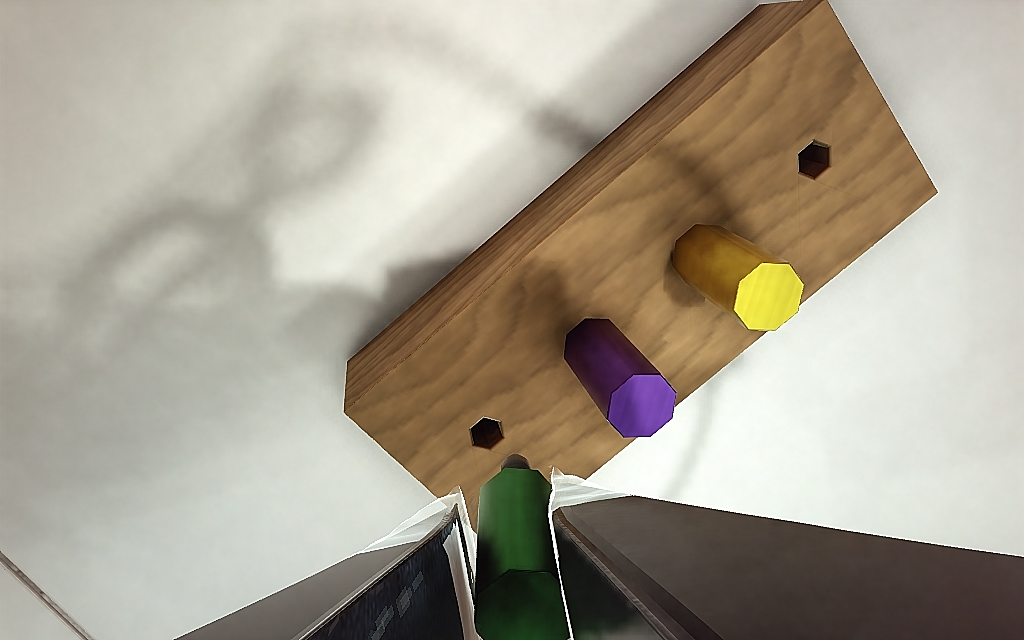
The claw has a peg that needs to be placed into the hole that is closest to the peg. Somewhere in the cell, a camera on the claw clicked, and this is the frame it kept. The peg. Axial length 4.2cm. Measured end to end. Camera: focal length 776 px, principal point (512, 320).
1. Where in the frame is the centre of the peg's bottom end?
(514, 457)
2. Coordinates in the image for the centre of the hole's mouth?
(487, 434)
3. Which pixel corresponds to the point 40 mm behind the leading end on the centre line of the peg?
(524, 604)
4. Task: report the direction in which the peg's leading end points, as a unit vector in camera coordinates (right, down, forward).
[-0.02, -0.23, 0.97]
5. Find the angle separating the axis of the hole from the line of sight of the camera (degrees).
29°
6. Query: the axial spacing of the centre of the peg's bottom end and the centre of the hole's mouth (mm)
21.6 mm
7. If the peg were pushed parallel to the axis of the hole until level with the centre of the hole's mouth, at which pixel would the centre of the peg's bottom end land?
(495, 400)
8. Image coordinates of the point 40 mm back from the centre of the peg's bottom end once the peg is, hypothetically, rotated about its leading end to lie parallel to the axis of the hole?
(576, 633)
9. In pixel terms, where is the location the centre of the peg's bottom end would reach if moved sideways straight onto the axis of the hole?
(505, 495)
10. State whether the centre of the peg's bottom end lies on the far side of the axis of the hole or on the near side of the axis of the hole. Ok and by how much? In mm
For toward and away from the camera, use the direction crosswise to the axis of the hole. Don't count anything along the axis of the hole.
Near side, 6.2 mm
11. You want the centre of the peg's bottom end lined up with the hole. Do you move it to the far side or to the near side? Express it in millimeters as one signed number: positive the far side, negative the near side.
+6.2
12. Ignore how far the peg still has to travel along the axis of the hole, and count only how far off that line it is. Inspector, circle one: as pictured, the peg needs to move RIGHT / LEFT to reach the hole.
Left
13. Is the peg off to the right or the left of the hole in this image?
The right
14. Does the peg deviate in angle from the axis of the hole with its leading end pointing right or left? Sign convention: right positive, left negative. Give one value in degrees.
+6
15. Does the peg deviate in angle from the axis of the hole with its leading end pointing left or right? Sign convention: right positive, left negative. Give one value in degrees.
+6
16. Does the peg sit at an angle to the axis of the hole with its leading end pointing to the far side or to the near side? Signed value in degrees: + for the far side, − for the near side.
+8
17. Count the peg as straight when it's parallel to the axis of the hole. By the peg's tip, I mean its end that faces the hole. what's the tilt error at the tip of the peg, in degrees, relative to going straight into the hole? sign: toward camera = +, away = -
-8°
